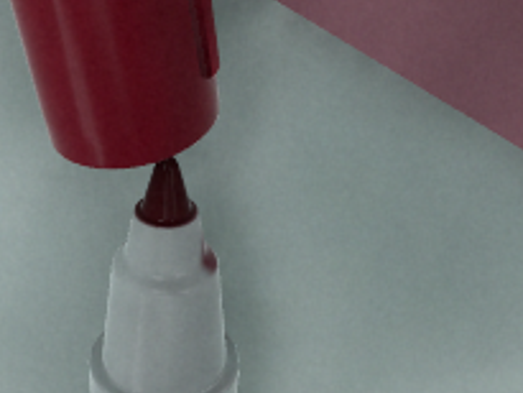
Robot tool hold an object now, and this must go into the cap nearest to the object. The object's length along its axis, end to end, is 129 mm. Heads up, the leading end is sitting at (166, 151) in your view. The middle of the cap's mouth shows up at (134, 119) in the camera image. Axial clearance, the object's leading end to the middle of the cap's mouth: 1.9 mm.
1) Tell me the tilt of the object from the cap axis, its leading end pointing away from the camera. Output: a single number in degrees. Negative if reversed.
2.7

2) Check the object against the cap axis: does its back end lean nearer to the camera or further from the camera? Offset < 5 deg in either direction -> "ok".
ok

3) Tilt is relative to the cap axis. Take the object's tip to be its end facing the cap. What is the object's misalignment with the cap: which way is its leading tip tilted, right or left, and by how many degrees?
Right, 10.7 degrees

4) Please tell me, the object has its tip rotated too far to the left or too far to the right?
Too far to the right.

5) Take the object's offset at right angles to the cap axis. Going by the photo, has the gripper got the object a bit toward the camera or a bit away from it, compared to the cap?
A bit toward the camera, 3 mm.

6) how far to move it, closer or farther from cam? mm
farther, 3 mm

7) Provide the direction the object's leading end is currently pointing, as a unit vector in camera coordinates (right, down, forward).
[0.01, -0.75, -0.66]

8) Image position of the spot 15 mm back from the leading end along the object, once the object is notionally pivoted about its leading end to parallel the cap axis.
(191, 276)

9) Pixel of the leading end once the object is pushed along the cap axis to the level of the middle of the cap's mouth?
(163, 133)
